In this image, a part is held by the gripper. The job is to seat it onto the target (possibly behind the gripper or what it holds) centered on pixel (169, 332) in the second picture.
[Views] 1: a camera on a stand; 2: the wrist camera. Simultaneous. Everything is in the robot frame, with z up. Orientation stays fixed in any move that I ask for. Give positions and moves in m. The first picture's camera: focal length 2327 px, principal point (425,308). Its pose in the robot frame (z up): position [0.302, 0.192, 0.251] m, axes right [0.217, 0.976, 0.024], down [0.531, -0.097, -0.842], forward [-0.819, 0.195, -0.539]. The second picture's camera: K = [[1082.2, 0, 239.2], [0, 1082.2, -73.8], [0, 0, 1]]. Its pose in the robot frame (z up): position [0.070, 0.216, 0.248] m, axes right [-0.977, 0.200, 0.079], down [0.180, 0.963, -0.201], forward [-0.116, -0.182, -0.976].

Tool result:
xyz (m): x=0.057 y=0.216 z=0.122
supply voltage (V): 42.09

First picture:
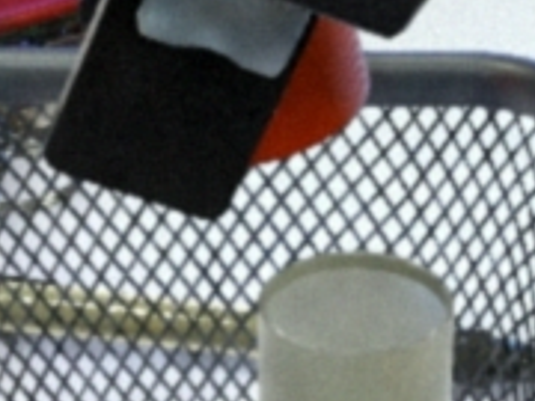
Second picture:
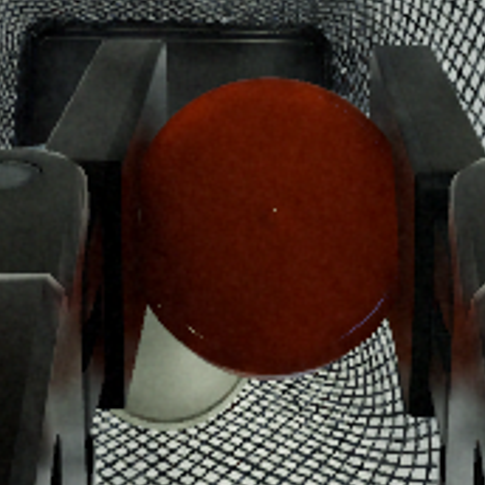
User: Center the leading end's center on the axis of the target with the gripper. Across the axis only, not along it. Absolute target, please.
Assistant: x=0.070 y=0.226 z=0.122
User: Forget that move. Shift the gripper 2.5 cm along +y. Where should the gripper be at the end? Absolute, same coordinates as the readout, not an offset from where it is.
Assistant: x=0.057 y=0.241 z=0.122
